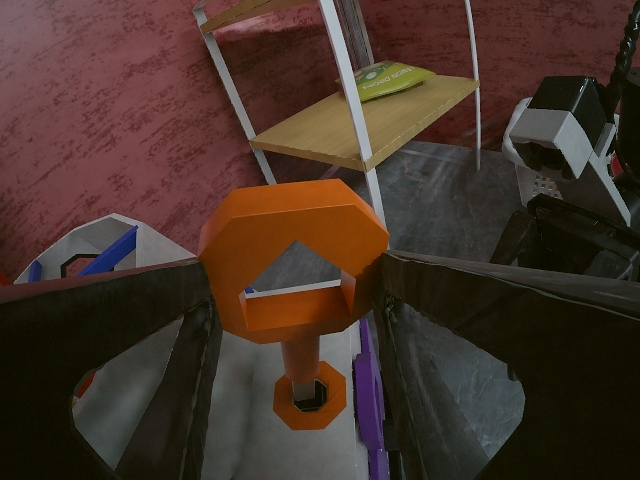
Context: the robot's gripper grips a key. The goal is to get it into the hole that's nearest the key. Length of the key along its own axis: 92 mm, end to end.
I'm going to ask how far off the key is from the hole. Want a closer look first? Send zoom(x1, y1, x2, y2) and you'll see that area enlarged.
zoom(260, 340, 360, 440)
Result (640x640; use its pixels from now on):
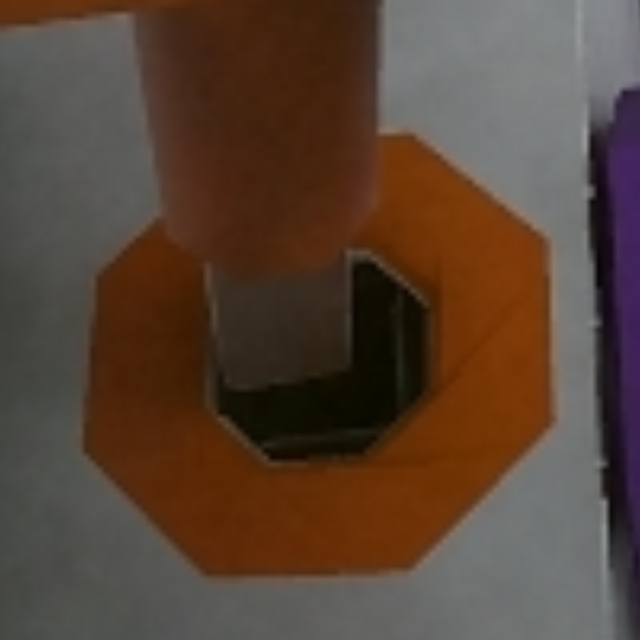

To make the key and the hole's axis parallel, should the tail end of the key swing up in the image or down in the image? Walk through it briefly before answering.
Leading end at (279, 344)
30 mm back along its center line: (260, 115)
If it were straight, that would be at (113, 157)
The difference has a component of 38.8 px up in the image
At about 16.44 px/mm, that's 38.8 / 16.44 = 2.4 mm
Its tail end leans asin(2.4 / 30) = 5° that way, so its leading end points down in the image
Answer: Down

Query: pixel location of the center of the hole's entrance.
(313, 350)

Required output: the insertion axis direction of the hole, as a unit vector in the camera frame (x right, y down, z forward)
[0.25, 0.72, 0.64]

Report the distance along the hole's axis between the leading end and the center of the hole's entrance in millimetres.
2.4 mm

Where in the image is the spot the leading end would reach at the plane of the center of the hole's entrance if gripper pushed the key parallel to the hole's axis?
(290, 356)
